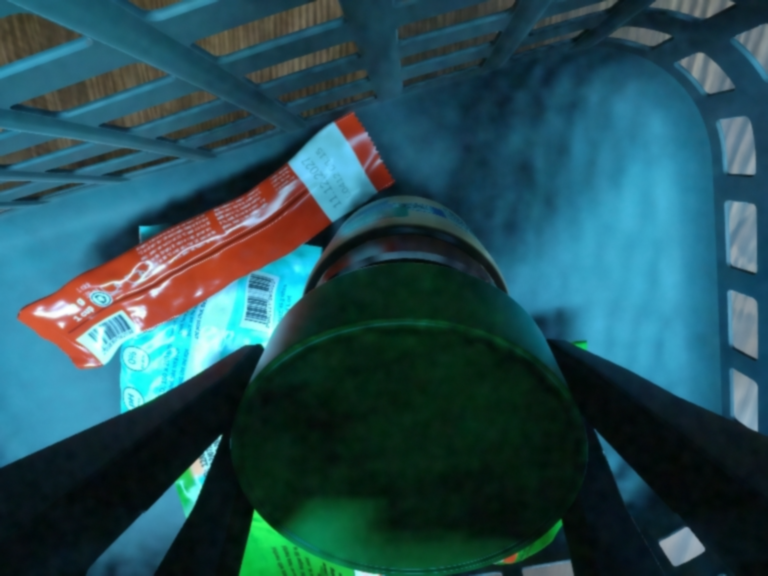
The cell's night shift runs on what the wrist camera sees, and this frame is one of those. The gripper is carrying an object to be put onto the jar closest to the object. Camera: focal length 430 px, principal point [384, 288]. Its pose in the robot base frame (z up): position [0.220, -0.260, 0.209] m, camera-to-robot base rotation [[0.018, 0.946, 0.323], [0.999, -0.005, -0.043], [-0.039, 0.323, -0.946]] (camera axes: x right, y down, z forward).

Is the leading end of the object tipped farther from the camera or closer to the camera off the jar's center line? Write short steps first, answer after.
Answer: Leading end at [405, 396]
20 mm back along its center line: [405, 467]
If it were straight, that would be at [406, 457]
The difference has a component of 11.1 px farther from the camera
At about 4.43 px/mm, that's 11.1 / 4.43 = 2.5 mm
Its tail end leans asin(2.5 / 20) = 7° that way, so its leading end points closer to the camera
Answer: closer
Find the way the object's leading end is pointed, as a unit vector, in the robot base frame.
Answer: [-0.13, 0.01, -0.99]
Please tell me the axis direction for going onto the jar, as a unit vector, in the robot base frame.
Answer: [0.00, 0.00, -1.00]
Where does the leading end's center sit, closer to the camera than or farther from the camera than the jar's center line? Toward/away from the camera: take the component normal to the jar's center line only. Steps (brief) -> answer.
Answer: Leading end at [405, 396], jar at [406, 362]
Gap along the axis ≈ 14.6 mm
Pushed straight on, it lands at [405, 364]
Its miss has a component of 2.1 px farther from the camera
Scale that way ≈ 3.44 px/mm
Offset = 2.1 / 3.44 = 0.6 mm
Answer: farther
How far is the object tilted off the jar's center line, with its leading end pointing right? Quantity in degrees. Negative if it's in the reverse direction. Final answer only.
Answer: +1
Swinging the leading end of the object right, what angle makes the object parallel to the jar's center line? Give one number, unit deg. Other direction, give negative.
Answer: -1
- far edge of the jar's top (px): [407, 456]
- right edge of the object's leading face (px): [553, 396]
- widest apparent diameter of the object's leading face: 293 px
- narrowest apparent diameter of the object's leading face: 232 px
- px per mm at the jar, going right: 3.9
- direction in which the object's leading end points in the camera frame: [0.05, -0.44, 0.90]
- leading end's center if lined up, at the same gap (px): [406, 393]
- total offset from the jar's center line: 0.7 mm
